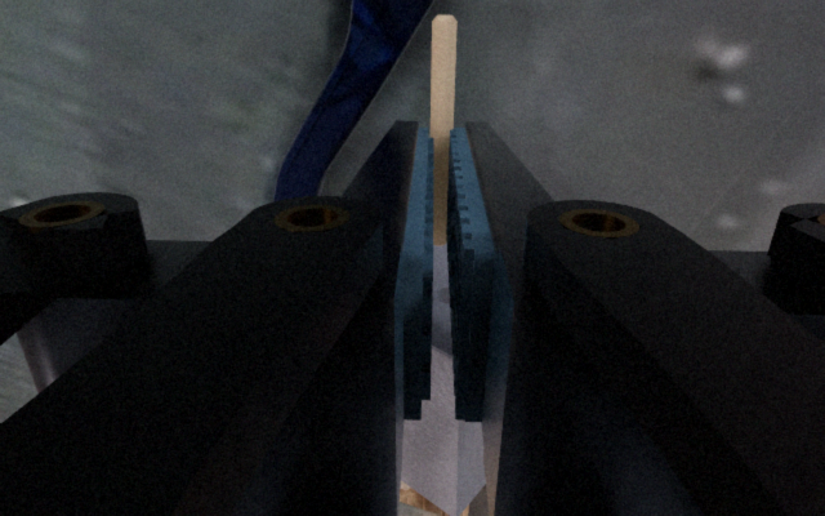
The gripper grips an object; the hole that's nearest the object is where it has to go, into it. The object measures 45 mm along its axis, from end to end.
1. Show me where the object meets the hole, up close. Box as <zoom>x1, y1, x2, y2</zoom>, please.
<zoom>340, 120, 580, 360</zoom>
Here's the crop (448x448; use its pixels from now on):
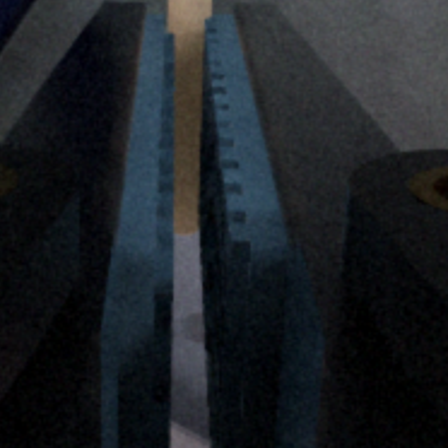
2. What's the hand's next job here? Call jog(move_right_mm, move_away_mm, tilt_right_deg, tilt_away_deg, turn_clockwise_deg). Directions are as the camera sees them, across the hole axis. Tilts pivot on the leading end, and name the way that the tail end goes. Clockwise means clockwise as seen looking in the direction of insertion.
jog(2.7, 0.1, -1, -5, 0)
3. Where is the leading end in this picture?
(183, 230)
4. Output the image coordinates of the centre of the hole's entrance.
(206, 327)
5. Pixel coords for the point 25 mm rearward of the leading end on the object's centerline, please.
(189, 11)
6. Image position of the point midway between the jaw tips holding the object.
(187, 118)
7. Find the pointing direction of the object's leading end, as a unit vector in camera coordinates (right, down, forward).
[0.00, 0.90, 0.44]
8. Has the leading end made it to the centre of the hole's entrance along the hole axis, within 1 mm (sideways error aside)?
No
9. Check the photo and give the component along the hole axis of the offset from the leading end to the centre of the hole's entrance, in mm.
14 mm
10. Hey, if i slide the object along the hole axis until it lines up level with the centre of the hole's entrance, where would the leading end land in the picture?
(184, 327)
